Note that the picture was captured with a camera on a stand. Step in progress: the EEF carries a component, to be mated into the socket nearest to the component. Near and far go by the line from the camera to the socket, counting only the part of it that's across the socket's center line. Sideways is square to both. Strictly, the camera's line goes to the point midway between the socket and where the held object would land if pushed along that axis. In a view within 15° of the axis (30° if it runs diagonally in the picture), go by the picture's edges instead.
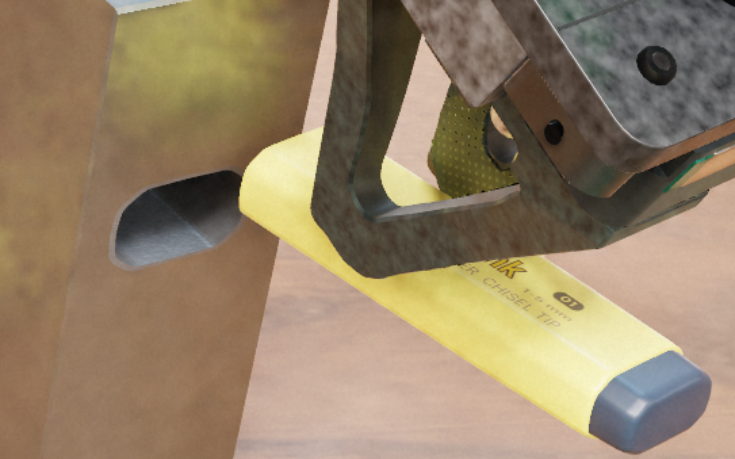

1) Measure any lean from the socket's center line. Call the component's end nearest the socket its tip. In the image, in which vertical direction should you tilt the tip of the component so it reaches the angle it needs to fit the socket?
Up

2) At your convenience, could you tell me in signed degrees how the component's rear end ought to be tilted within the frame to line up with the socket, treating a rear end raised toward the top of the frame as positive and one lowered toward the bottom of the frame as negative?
-7°

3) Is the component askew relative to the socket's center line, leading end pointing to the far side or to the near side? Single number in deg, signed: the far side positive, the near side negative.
-4

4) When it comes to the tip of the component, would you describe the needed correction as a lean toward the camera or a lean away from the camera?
Away

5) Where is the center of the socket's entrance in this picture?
(181, 218)

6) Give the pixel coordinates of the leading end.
(292, 169)

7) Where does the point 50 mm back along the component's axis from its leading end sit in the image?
(514, 314)

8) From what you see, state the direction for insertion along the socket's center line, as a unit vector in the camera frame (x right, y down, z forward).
[-0.57, -0.54, 0.62]

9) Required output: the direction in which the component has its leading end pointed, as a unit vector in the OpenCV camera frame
[-0.68, -0.48, 0.56]

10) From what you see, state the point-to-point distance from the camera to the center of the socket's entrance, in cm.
52.6 cm

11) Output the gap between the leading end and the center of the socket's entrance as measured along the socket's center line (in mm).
11.5 mm

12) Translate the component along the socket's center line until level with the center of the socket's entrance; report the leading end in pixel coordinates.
(251, 134)
